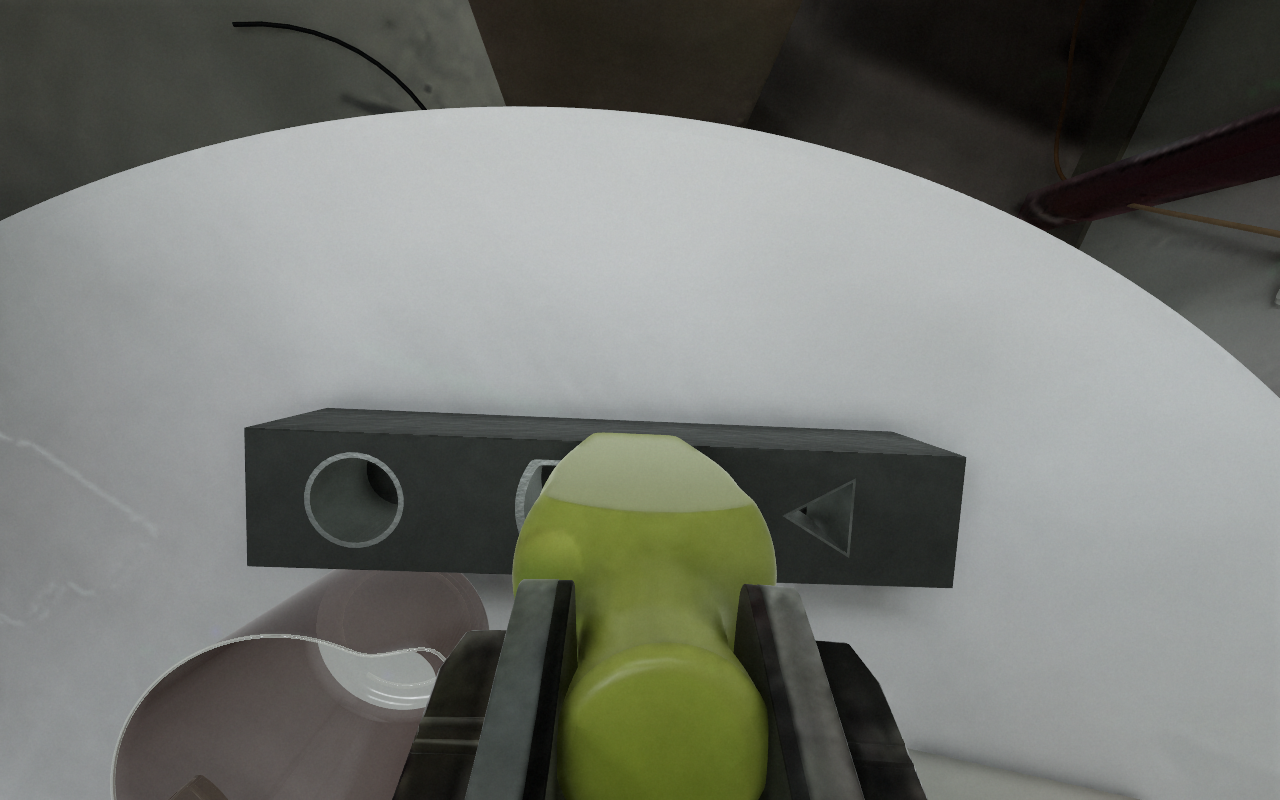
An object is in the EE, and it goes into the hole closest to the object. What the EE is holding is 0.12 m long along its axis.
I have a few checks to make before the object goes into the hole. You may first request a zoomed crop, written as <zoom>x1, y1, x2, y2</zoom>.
<zoom>300, 230, 870, 800</zoom>
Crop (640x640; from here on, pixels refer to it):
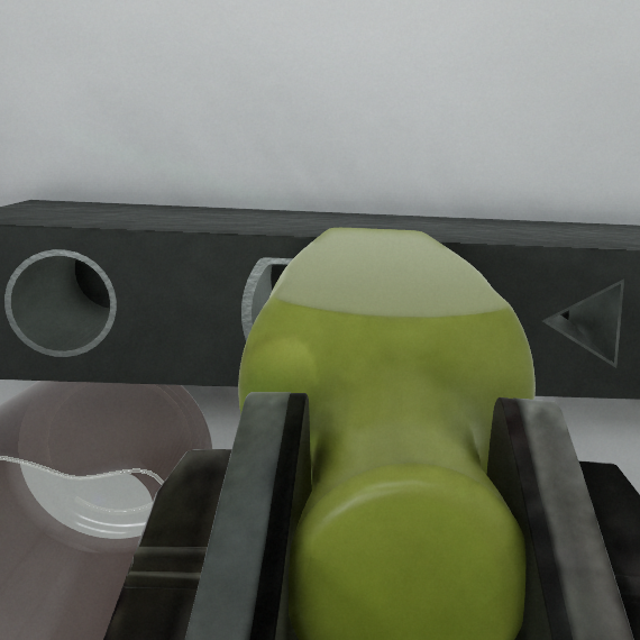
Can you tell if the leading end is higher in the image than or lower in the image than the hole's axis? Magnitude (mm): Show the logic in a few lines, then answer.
Leading end at (374, 270), hole at (331, 313)
Gap along the axis ≈ 2.1 mm
Pushed straight in, it lands at (374, 268)
Its miss has a component of 44.6 px up in the image
Scale that way ≈ 3.66 px/mm
Offset = 44.6 / 3.66 = 12.2 mm
Answer: 12.2 mm higher
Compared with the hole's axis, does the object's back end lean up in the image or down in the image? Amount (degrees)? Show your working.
Leading end at (374, 270)
50 mm back along its center line: (381, 330)
If it were straight, that would be at (381, 329)
The difference has a component of 1.0 px down in the image
At about 5.16 px/mm, that's 1.0 / 5.16 = 0.2 mm
Its back end leans asin(0.2 / 50) = 0° that way
Answer: 0°
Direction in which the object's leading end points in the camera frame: [-0.04, -0.11, 0.99]
